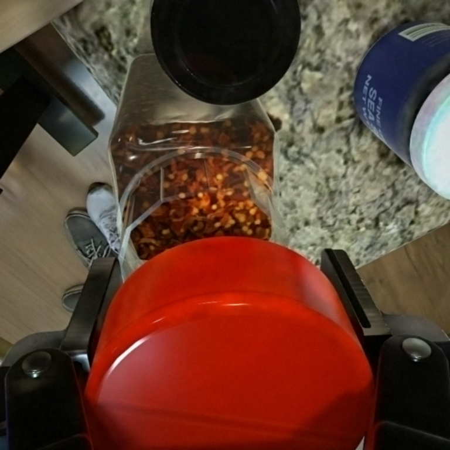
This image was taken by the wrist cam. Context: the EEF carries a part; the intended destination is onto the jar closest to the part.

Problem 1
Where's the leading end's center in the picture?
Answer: (225, 342)

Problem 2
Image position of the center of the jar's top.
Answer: (205, 263)

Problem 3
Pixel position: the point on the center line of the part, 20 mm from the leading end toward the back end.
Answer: (230, 413)

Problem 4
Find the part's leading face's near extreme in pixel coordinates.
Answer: (212, 236)

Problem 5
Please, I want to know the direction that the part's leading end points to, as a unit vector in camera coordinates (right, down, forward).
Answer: [-0.05, -0.44, 0.90]

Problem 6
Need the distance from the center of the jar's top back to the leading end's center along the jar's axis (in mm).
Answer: 30.0 mm

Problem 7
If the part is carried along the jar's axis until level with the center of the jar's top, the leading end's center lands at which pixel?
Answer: (213, 262)

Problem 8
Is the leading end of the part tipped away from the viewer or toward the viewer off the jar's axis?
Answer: Away

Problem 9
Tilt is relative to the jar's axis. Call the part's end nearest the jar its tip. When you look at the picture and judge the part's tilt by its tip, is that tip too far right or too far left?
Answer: The tip is too far right.

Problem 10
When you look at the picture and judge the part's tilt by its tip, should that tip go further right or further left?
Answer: The tip should go further left.

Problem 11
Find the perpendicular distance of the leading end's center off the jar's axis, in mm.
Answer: 2.3 mm
